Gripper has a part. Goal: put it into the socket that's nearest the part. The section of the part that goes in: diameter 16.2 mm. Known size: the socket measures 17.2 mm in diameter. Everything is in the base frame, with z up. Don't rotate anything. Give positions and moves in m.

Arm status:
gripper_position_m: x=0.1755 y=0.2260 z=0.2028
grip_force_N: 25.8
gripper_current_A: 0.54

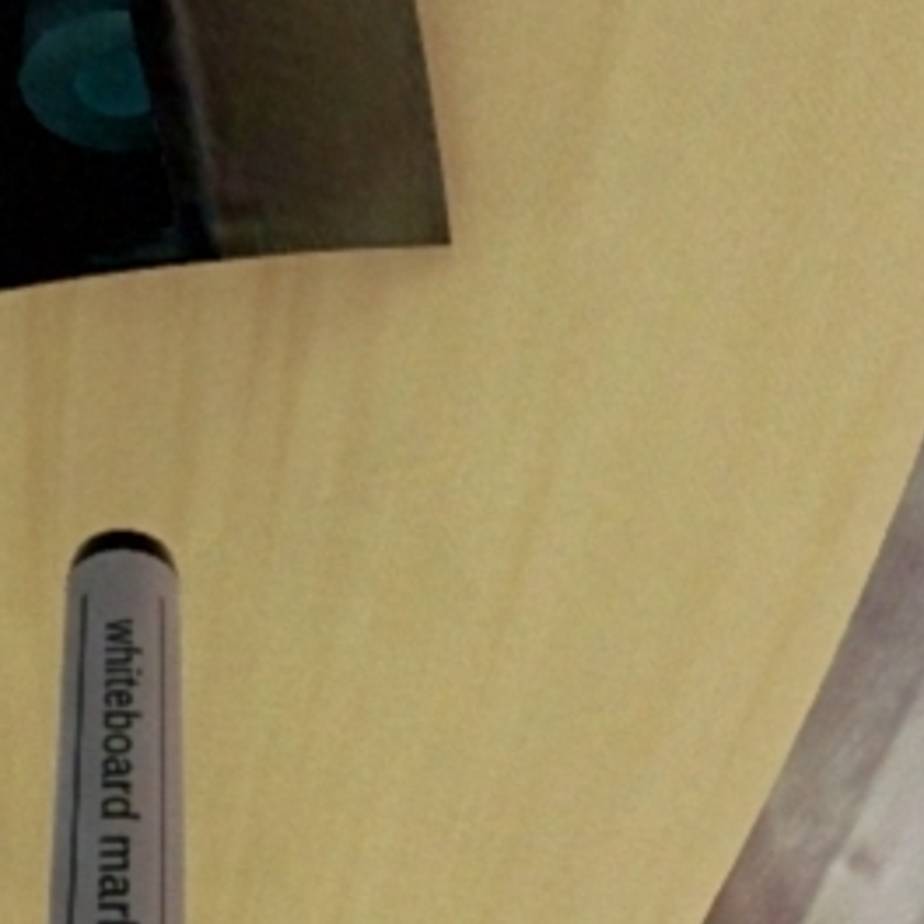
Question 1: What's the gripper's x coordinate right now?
0.1755 m
